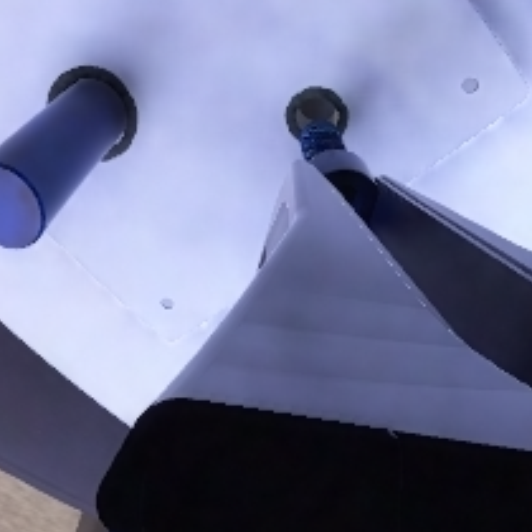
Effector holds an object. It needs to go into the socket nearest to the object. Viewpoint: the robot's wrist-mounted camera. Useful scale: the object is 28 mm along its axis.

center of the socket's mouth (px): x=316, y=117
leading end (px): x=319, y=137
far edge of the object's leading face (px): x=318, y=156
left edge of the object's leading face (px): x=299, y=137
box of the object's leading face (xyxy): [299, 118, 339, 155]
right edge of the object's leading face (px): x=339, y=137
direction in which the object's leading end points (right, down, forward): [-0.16, -0.43, 0.89]
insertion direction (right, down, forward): [-0.02, -0.43, 0.90]
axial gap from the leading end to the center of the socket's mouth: 6 mm
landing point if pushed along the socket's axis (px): x=320, y=126
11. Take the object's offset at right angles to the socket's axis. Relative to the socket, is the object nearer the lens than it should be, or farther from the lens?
Farther
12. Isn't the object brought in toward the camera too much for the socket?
No
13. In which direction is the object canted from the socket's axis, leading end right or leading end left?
left
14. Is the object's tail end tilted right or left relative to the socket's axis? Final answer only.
right
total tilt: 8 degrees
